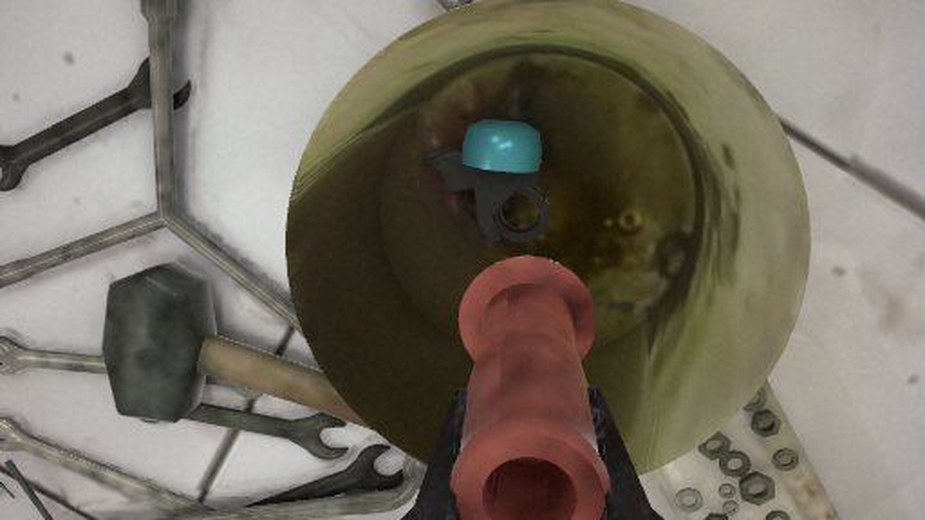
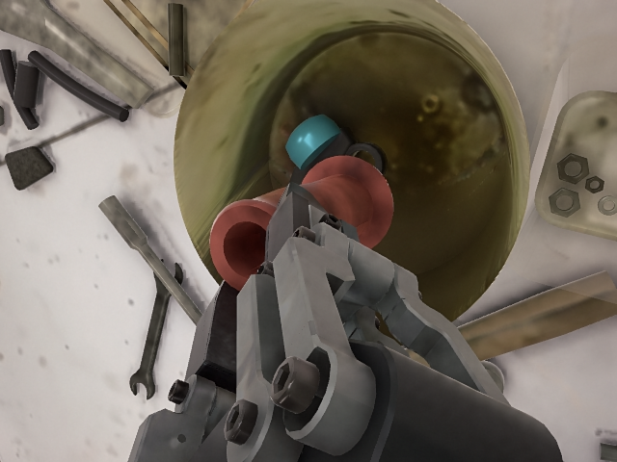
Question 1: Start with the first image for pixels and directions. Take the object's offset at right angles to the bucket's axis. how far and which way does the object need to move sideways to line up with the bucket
3 mm right

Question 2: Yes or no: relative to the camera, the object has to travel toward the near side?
Yes

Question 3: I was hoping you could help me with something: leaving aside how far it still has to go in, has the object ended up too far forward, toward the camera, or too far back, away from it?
back
